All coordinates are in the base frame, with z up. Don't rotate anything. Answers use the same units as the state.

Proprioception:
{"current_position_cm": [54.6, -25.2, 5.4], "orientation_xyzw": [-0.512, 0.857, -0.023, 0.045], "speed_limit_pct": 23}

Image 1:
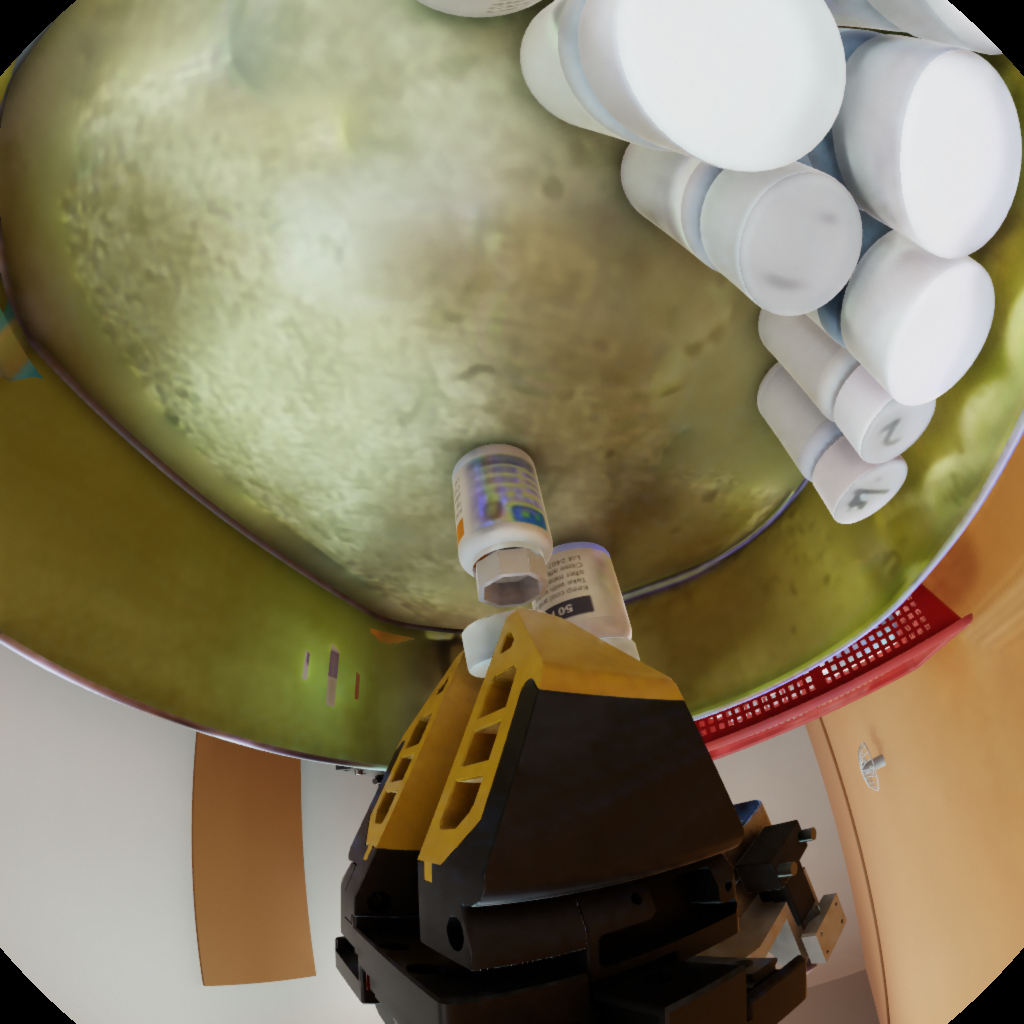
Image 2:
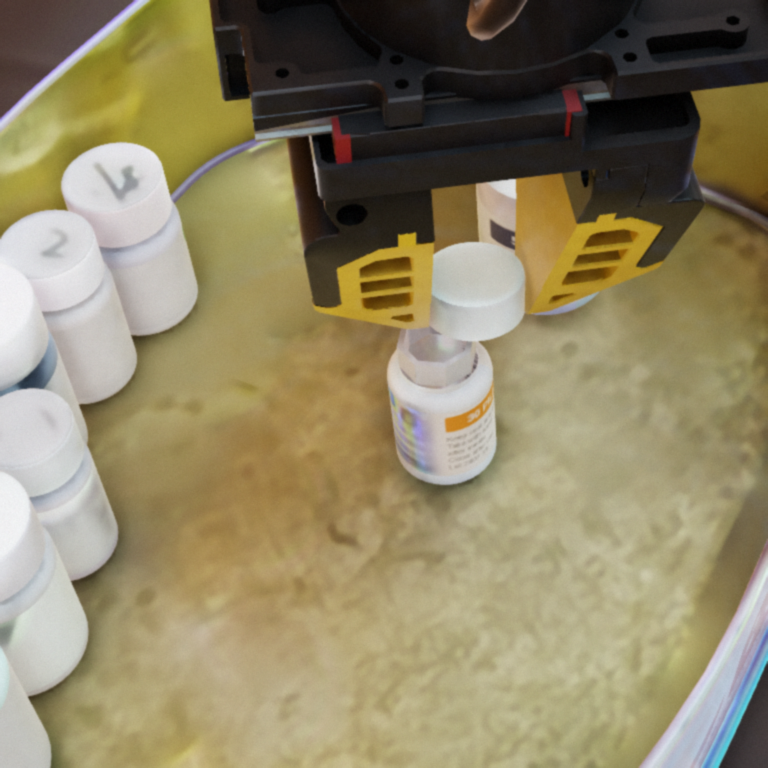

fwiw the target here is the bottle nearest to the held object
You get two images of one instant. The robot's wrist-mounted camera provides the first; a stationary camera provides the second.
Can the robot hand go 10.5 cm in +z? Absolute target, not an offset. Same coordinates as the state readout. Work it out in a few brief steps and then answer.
Now at [54.6, -25.2, 5.4]
Move by [0.0, 0.0, 10.5]
x: 54.6 + 0.0 = 54.6
y: -25.2 + 0.0 = -25.2
z: 5.4 + 10.5 = 15.9
Answer: [54.6, -25.2, 15.9]
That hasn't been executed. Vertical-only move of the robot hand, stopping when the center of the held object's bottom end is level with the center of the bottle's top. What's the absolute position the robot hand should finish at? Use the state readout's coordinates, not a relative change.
[54.6, -25.2, 4.9]
